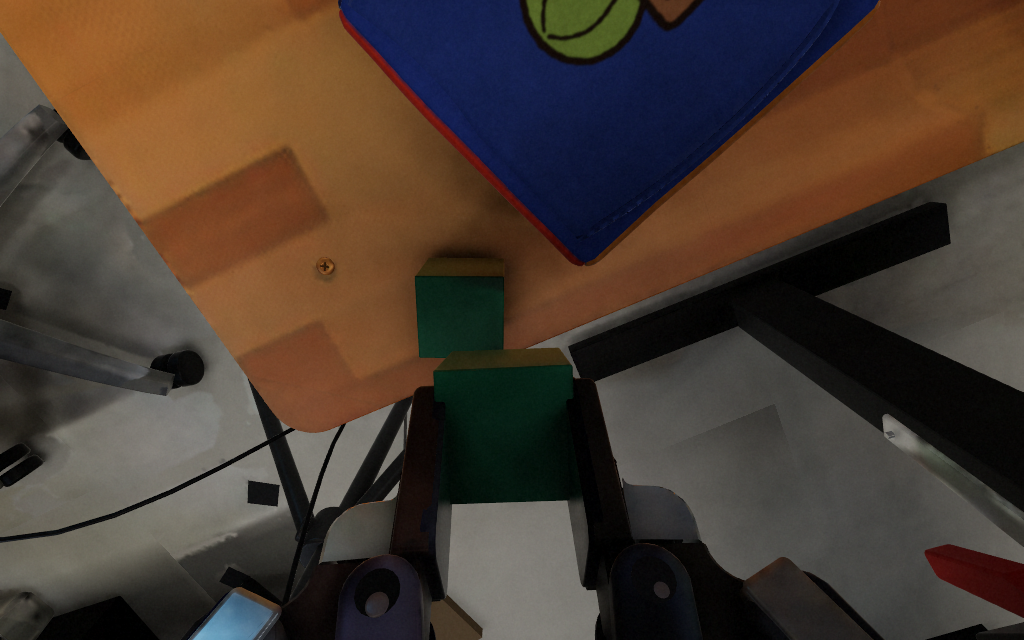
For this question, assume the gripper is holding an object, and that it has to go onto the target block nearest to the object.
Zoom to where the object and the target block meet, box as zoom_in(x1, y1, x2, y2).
zoom_in(290, 170, 700, 580)
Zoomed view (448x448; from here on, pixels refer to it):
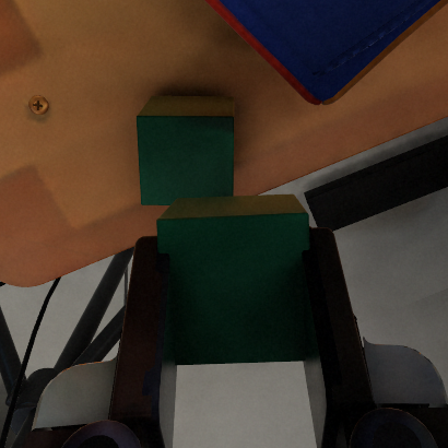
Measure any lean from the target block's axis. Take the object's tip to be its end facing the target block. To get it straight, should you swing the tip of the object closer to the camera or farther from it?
closer
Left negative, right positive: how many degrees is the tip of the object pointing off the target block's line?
3°
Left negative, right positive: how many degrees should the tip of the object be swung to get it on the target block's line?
-3°
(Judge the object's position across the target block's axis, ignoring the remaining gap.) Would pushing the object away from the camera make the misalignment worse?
Yes
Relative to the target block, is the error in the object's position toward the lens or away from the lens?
Away from the lens
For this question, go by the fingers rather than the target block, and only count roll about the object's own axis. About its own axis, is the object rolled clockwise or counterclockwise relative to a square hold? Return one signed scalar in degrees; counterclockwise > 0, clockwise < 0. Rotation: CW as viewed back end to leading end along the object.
0
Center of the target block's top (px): (186, 162)
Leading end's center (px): (237, 254)
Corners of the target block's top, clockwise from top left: (135, 115), (234, 116), (233, 206), (140, 206)
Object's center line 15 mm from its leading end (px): (236, 270)
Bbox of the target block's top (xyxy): [135, 115, 234, 206]
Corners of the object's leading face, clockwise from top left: (176, 197), (294, 193), (298, 309), (181, 313)
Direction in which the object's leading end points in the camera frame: [0.00, -0.07, 1.00]
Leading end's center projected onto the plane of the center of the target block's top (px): (237, 196)
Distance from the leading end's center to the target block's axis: 19.4 mm
